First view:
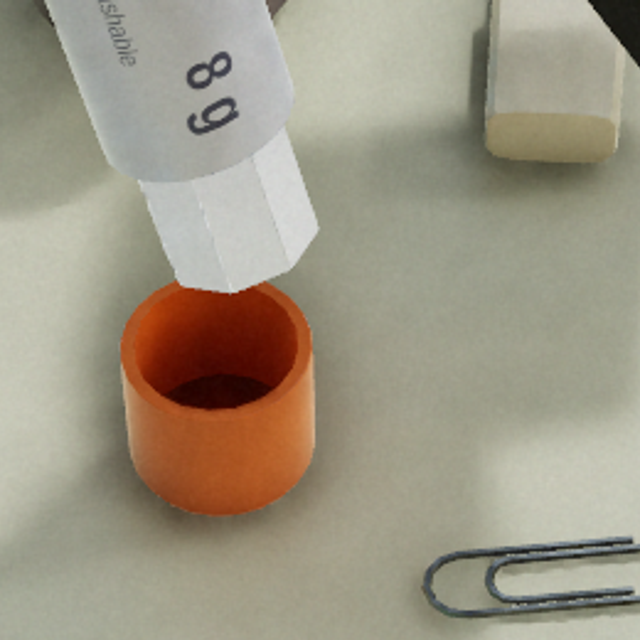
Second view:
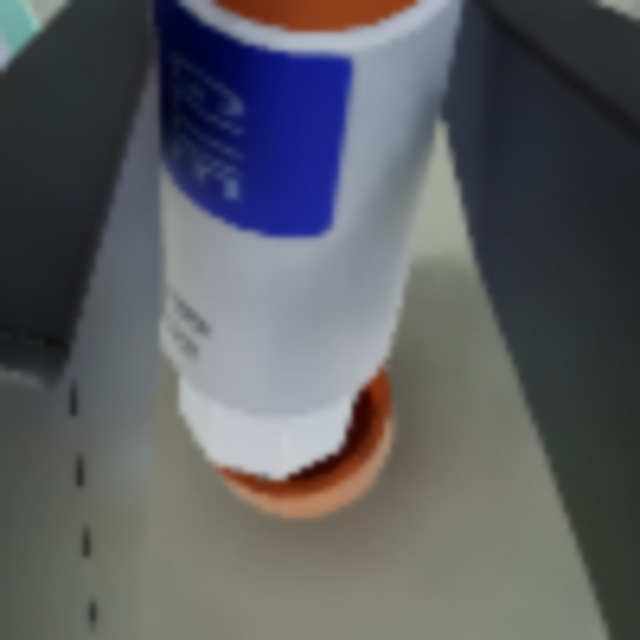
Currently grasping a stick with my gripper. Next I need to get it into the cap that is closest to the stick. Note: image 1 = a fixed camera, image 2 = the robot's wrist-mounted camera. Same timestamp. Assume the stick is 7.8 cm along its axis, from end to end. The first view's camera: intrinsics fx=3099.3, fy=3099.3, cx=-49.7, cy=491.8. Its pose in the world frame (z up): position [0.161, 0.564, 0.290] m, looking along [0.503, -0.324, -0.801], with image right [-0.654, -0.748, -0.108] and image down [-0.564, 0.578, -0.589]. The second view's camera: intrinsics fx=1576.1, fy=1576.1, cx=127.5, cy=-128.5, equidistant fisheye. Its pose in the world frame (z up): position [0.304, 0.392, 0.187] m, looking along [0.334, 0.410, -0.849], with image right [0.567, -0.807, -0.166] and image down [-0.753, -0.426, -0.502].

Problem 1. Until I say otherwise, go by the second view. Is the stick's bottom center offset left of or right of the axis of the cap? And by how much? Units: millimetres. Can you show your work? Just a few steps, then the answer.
Bottom at x=268, y=399, cap at x=290, y=400
Gap along the axis ≈ 19.4 mm
Pushed straight in, it lands at x=283, y=434
Its miss has a component of 7.9 px left
Scale that way ≈ 9.37 px/mm
Offset = 7.9 / 9.37 = 0.8 mm
Answer: left, 0.8 mm

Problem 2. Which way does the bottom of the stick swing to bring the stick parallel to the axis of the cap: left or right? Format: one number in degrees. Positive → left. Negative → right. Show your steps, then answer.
Bottom at x=268, y=399
50 mm back along its center line: x=298, y=72
If it were straight, that would be at x=203, y=252
The difference has a component of 98.2 px right
At about 14.85 px/mm, that's 98.2 / 14.85 = 6.6 mm
Its tail end leans asin(6.6 / 50) = 8° that way, so its bottom points left
Answer: -8

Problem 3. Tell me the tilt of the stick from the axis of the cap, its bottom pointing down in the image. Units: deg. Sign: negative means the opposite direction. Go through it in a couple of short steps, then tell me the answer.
Bottom at x=268, y=399
50 mm back along its center line: x=298, y=72
If it were straight, that would be at x=203, y=252
The difference has a component of 185.4 px up in the image
At about 13.92 px/mm, that's 185.4 / 13.92 = 13.3 mm
Its tail end leans asin(13.3 / 50) = 15° that way, so its bottom points down in the image
Answer: 15

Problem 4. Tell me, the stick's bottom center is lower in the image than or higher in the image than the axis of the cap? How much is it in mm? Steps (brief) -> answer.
Bottom at x=268, y=399, cap at x=290, y=400
Gap along the axis ≈ 19.4 mm
Pushed straight in, it lands at x=283, y=434
Its miss has a component of 33.7 px down in the image
Scale that way ≈ 9.06 px/mm
Offset = 33.7 / 9.06 = 3.7 mm
Answer: lower, 3.7 mm

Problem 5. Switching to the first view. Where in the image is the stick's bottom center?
x=241, y=241

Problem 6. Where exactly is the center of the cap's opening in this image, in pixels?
x=215, y=345

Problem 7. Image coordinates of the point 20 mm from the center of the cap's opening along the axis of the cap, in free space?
x=208, y=227

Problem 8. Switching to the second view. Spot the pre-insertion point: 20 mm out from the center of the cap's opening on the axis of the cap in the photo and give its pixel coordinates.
x=275, y=360

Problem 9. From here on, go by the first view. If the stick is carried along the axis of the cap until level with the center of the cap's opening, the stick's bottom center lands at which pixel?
x=247, y=355
